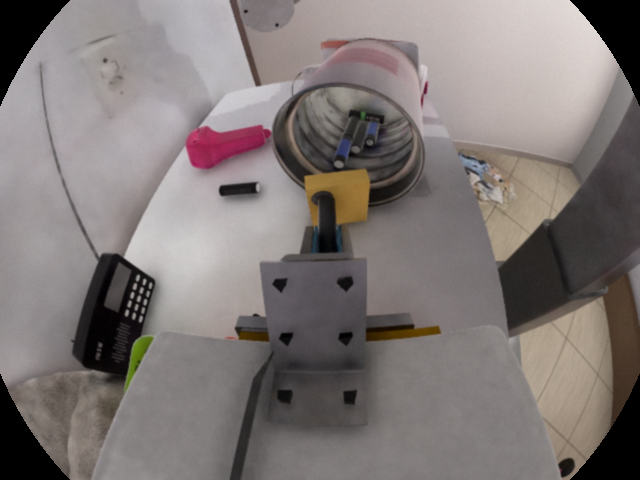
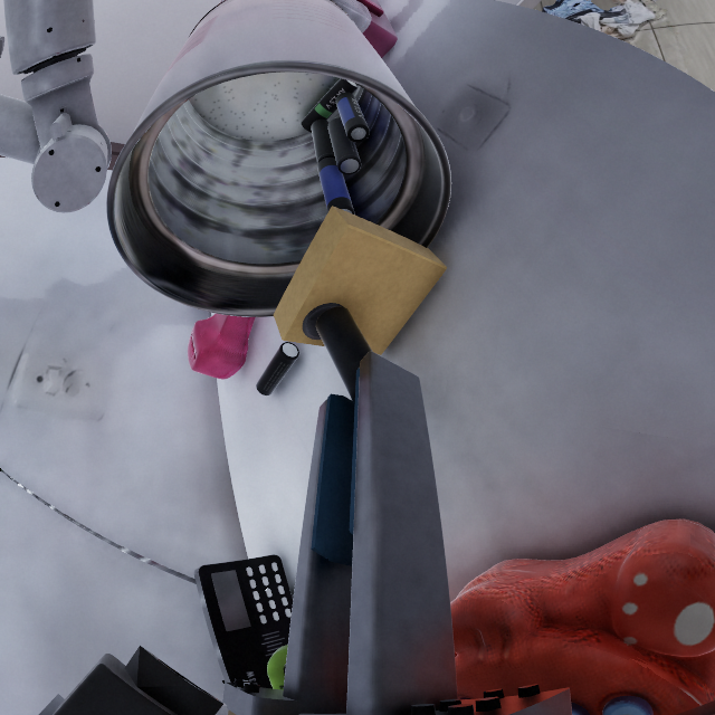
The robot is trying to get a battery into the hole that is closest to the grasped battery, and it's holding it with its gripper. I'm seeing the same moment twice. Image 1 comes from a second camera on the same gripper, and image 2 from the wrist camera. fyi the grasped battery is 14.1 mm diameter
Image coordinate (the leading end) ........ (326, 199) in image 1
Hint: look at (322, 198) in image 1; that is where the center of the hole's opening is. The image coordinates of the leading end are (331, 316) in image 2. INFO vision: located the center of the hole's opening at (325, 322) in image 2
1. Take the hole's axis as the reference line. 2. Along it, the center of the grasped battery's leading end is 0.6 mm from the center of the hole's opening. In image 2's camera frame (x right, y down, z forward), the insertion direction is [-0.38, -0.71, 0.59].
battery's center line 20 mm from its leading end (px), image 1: (327, 220)
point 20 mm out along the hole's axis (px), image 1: (324, 217)
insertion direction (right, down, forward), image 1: [-0.08, -0.84, 0.53]
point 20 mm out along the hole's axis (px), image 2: (343, 359)
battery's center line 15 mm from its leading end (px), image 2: (347, 346)
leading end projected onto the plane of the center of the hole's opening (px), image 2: (330, 315)
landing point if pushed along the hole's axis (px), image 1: (326, 198)
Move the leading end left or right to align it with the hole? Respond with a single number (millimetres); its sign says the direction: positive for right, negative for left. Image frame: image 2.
-2.9
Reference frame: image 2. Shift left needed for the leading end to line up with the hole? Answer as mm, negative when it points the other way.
2.9
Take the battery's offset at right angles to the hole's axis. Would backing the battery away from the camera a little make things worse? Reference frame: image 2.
No
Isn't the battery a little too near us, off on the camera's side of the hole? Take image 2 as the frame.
Yes
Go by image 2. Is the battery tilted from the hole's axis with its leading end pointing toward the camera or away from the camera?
toward
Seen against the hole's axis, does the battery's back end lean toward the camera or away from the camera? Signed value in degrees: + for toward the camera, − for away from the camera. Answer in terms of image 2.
-9
